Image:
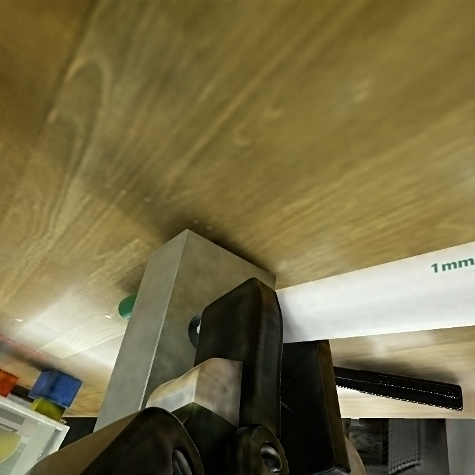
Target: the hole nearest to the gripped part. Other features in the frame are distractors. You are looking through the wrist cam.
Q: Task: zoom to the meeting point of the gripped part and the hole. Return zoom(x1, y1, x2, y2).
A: zoom(140, 300, 240, 400)
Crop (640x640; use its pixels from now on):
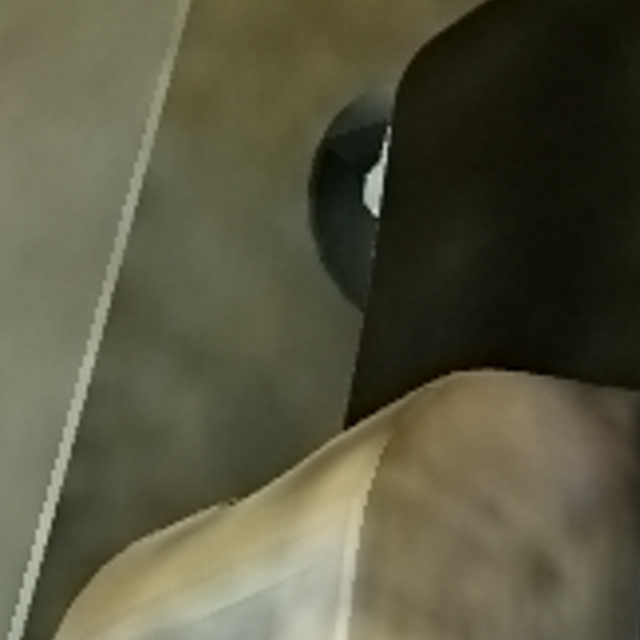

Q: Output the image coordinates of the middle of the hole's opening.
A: (411, 205)

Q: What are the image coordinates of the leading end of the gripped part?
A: (376, 193)

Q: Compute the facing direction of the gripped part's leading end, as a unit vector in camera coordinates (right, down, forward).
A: [-0.67, 0.28, 0.69]

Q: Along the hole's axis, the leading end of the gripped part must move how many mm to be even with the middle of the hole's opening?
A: 2.4 mm

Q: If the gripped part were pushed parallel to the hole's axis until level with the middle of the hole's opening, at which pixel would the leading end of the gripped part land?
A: (351, 200)

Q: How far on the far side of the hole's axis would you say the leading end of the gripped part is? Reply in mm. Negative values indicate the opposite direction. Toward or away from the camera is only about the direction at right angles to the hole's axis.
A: -3.8

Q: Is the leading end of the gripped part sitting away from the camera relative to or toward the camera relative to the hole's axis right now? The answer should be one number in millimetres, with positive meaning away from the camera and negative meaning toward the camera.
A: -3.8

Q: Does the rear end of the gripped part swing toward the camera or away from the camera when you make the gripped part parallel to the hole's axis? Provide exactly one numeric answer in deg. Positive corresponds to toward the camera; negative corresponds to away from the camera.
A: +2

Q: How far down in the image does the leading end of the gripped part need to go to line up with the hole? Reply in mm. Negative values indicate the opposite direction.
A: +1.2

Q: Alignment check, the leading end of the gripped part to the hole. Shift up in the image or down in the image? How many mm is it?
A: down, 1.2 mm

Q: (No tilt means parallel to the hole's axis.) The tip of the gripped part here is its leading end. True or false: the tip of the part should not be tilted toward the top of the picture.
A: True

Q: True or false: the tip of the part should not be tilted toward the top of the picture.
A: True
